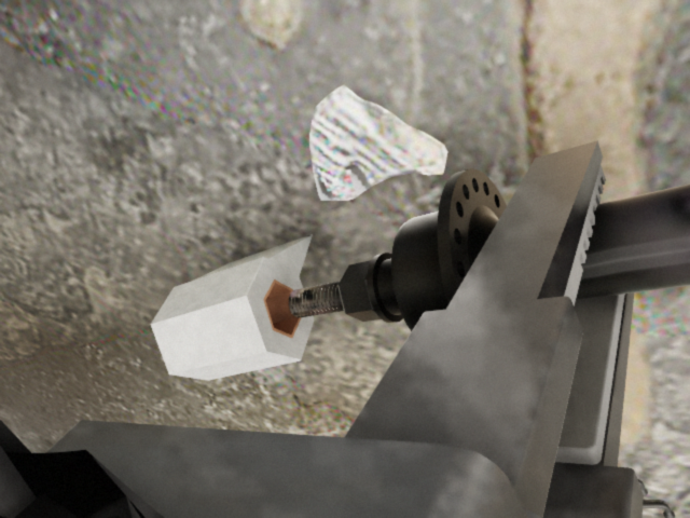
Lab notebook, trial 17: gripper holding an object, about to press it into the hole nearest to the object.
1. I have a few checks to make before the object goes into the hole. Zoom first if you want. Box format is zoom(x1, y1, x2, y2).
zoom(210, 140, 500, 430)
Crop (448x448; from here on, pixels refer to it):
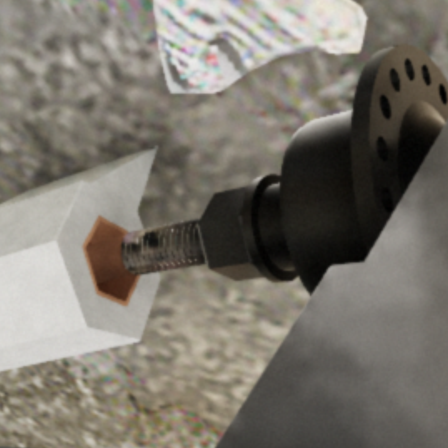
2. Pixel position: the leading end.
x=131, y=253
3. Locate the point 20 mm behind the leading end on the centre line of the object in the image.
x=226, y=237
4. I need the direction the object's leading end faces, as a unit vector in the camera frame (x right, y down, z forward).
[-0.80, 0.18, 0.57]
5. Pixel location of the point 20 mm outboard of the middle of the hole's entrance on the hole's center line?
x=207, y=235
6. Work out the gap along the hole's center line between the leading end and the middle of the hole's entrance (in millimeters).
6.4
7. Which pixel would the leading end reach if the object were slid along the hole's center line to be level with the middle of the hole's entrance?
x=102, y=261
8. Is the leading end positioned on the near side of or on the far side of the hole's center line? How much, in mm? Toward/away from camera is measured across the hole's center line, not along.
3.1 mm to the near side
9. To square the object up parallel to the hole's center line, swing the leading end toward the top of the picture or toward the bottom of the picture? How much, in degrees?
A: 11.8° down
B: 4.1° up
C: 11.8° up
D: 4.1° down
D
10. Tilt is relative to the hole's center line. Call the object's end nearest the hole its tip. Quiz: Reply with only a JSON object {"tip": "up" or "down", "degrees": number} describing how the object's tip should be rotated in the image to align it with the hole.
{"tip": "down", "degrees": 4.1}
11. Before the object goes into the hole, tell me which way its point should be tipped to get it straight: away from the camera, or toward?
Toward
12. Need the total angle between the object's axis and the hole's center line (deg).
8.1
